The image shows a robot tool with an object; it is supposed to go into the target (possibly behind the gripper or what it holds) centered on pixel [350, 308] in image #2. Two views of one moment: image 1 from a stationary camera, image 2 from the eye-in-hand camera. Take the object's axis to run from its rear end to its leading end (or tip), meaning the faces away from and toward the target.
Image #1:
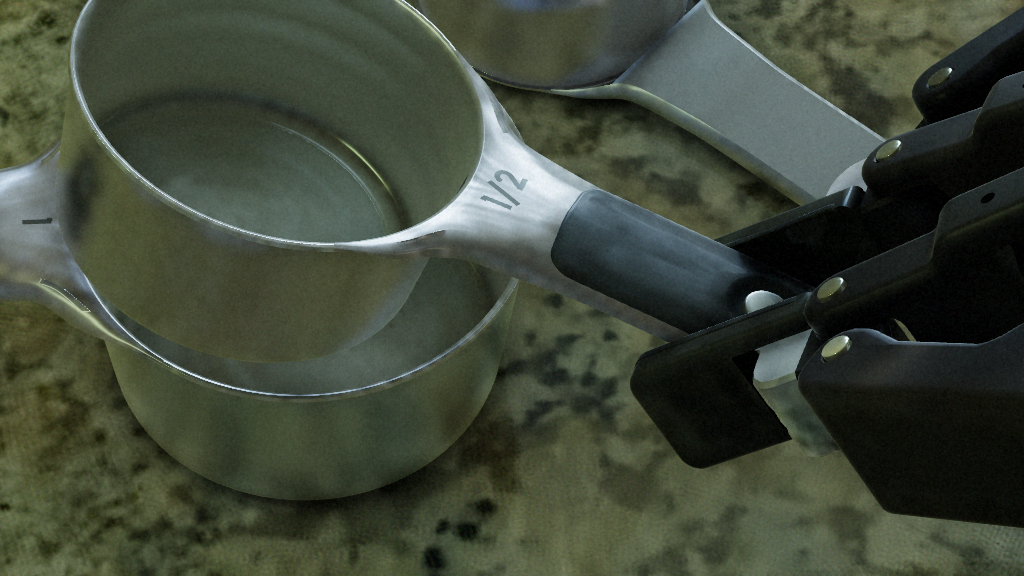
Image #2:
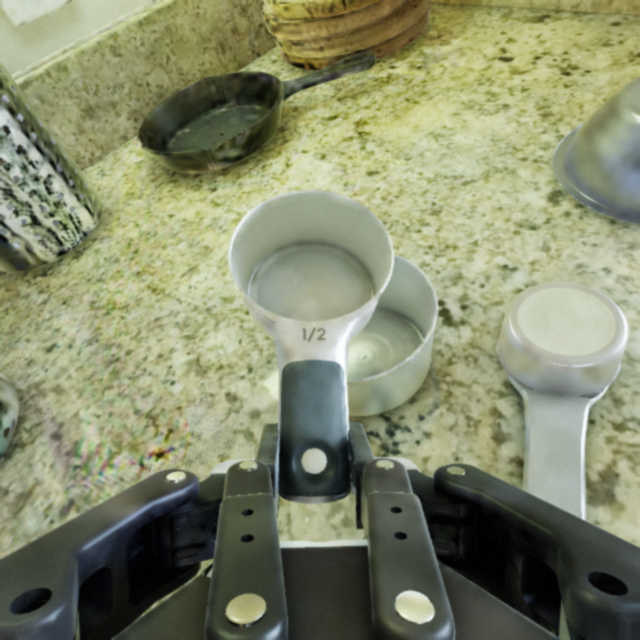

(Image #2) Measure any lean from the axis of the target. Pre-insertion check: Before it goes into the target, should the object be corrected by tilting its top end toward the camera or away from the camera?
Its top end should be tilted 13° away from the camera.

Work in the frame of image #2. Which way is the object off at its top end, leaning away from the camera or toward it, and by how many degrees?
Toward the camera, 13°

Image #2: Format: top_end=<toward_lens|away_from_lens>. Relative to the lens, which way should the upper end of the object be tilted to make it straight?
top_end=away_from_lens

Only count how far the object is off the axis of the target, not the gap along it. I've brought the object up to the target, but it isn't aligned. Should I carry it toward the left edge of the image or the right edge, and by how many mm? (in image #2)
The right edge, 16 mm

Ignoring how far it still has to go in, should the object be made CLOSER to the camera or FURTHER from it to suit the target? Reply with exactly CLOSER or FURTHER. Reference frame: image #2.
CLOSER

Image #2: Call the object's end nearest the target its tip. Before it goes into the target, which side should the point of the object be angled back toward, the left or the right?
It should be angled back toward the right.
